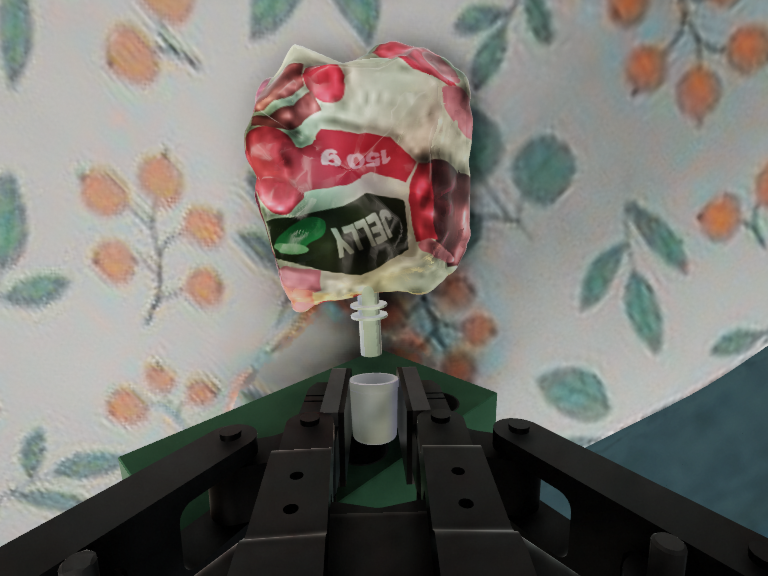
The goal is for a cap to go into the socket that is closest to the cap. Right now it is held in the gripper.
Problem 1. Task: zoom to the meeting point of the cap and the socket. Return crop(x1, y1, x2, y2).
crop(300, 360, 430, 490)
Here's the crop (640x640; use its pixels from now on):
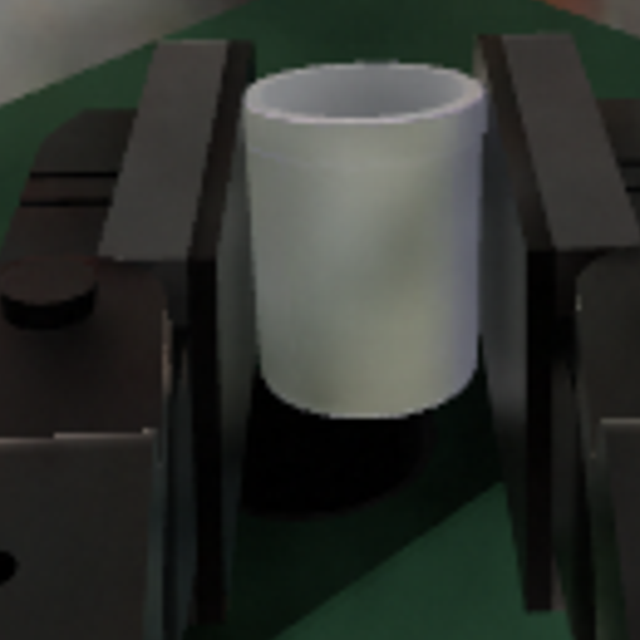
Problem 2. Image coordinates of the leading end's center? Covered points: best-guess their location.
[369, 384]
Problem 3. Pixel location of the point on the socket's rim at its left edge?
[186, 442]
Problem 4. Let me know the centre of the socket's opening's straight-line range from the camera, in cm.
15.3 cm
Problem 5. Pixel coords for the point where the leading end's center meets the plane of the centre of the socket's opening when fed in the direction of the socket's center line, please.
[370, 418]
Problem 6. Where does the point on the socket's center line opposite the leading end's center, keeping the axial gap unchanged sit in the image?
[305, 401]
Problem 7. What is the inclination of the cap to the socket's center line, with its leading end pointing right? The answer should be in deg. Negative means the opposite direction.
-0.7
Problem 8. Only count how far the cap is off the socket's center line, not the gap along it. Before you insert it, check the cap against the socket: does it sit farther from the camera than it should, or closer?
Farther
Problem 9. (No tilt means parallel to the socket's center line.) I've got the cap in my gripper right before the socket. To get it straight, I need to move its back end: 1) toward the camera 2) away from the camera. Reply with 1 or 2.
1
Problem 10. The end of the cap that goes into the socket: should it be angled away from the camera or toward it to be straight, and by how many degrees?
Away from the camera, 12.7°
